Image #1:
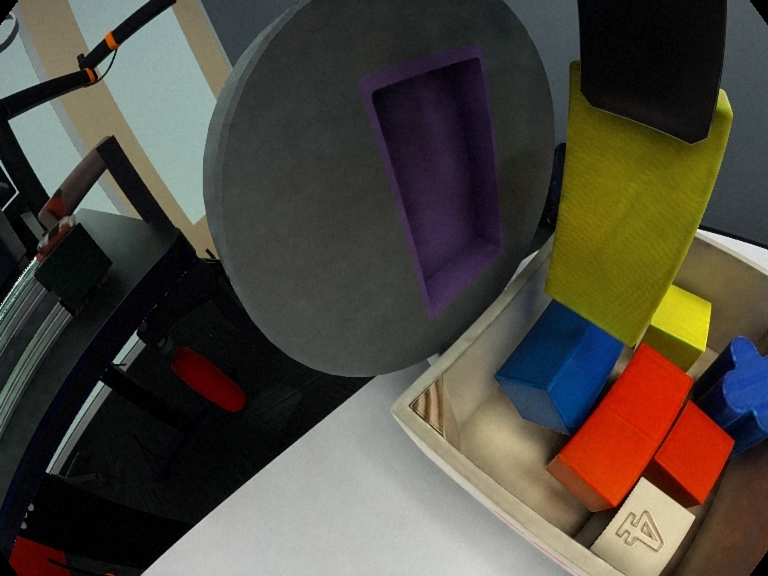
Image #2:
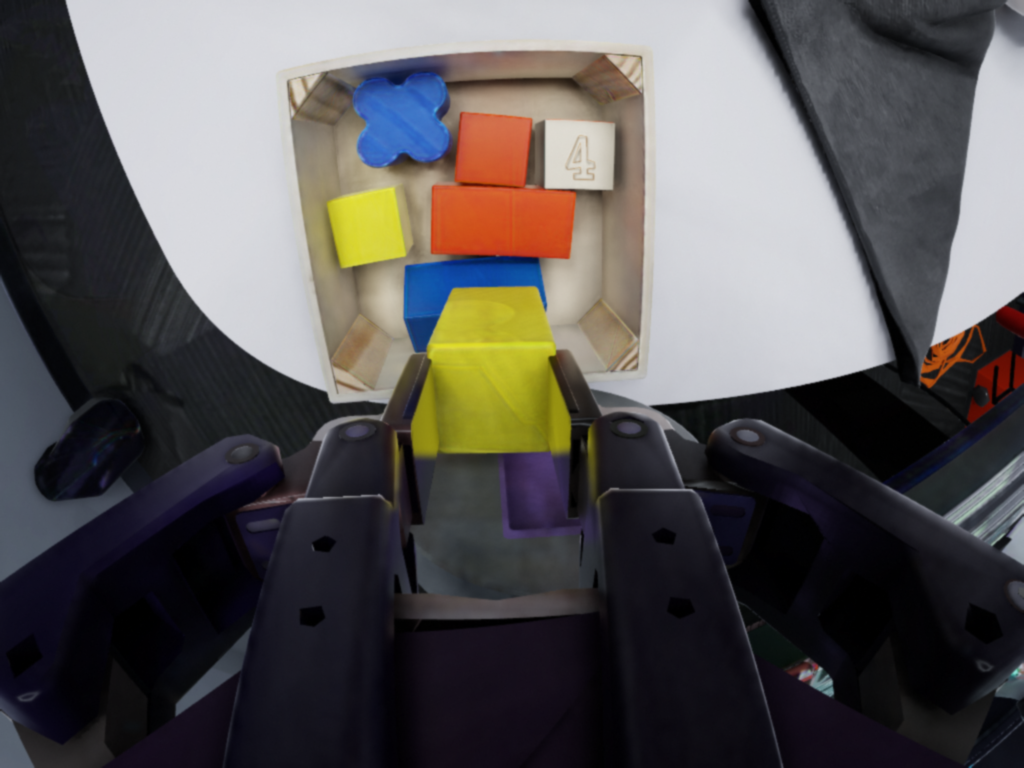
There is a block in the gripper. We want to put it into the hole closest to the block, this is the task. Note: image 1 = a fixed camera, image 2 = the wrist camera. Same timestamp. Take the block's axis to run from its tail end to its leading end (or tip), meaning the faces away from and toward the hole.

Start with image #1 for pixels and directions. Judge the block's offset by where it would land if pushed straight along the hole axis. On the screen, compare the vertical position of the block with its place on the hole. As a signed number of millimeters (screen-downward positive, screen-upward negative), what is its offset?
-13 mm
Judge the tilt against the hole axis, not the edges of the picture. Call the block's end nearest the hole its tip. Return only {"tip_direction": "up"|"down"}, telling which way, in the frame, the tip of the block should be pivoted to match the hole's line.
{"tip_direction": "down"}
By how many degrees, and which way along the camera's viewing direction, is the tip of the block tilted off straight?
1.7° toward the camera
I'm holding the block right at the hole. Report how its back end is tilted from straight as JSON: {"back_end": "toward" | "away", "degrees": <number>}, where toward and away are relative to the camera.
{"back_end": "away", "degrees": 1.7}
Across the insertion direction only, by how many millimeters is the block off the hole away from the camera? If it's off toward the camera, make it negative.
+14 mm
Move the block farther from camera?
No
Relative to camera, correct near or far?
Near
